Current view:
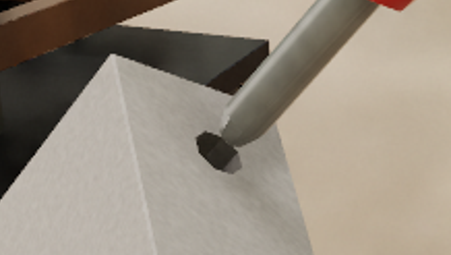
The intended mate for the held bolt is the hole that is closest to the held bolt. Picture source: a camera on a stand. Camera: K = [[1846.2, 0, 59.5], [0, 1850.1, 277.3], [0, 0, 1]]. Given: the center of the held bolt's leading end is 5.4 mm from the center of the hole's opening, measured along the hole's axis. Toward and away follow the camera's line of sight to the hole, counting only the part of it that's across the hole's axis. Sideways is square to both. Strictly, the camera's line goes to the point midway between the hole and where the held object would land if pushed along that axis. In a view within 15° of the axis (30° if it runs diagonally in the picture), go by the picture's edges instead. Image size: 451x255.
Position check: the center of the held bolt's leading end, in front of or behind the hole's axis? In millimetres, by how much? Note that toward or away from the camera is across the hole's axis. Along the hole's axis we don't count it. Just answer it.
In front, 2 mm
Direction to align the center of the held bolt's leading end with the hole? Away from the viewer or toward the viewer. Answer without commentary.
Away
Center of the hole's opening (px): (218, 152)
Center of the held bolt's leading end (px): (230, 136)
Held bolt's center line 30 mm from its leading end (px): (332, 20)
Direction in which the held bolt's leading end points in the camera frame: [-0.49, 0.58, 0.65]
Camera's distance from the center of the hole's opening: 32.6 cm
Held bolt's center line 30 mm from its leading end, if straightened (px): (333, 16)
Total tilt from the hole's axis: 3°
